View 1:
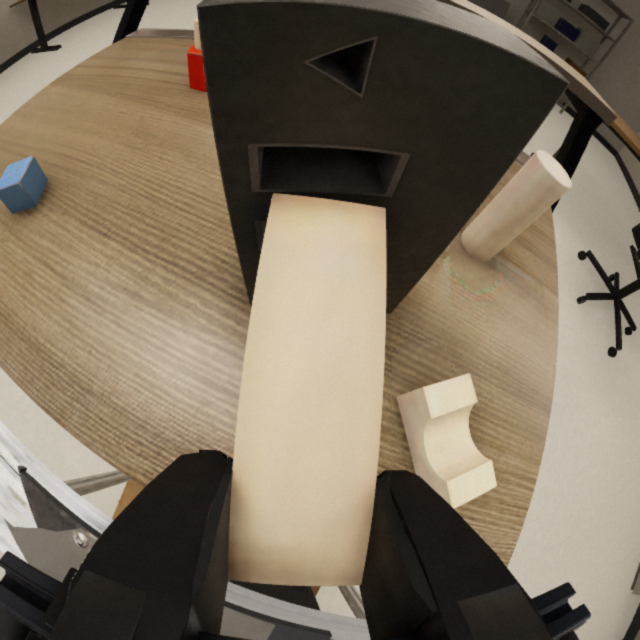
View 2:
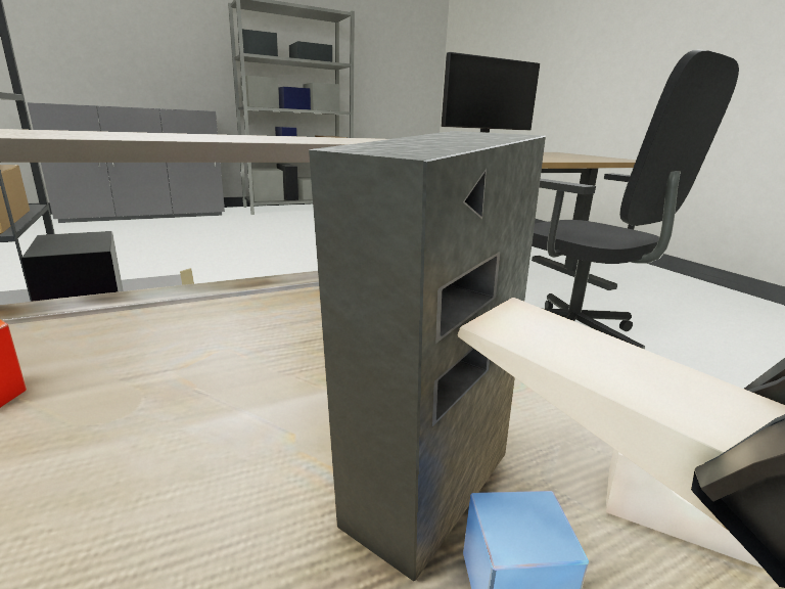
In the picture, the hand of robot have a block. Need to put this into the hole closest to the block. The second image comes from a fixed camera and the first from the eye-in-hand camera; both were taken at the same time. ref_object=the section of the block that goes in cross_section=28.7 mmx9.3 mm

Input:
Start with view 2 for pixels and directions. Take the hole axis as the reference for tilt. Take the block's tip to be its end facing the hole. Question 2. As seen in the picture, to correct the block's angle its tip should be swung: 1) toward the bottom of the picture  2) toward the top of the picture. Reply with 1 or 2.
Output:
1
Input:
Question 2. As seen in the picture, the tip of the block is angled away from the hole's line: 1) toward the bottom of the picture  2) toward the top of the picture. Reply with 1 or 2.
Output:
2
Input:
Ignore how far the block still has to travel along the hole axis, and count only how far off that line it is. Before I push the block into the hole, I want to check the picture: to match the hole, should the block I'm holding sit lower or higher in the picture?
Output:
higher
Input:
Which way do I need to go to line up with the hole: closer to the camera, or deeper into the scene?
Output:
Closer to the camera.
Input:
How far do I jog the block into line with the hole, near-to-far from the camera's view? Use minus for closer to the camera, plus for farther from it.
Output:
-3 mm
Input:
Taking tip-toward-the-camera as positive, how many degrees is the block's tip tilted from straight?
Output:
-3 degrees
